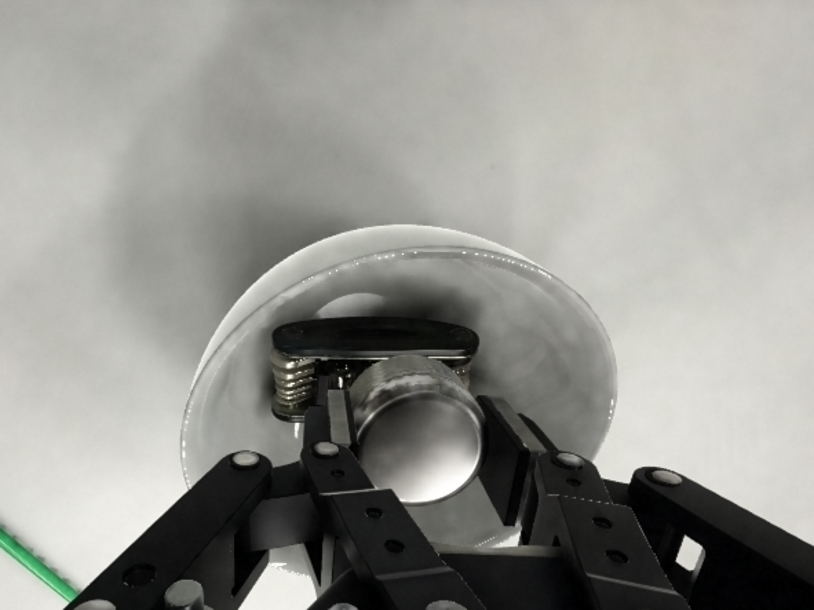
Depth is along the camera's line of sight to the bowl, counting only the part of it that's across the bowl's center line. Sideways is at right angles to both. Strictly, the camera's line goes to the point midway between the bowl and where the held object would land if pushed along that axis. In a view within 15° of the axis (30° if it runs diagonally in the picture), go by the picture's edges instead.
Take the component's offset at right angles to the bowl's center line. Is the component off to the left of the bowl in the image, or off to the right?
It's off to the right.

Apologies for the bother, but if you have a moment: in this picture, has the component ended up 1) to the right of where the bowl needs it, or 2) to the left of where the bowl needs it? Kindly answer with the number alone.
1

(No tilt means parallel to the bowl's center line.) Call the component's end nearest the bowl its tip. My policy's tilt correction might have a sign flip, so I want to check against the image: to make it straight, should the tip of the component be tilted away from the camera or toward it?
The tip should be tilted toward the camera.

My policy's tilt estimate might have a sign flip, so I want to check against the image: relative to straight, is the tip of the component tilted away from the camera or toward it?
The tip is tilted away from the camera.

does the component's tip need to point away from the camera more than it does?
no

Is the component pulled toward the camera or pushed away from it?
pulled

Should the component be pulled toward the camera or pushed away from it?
pushed
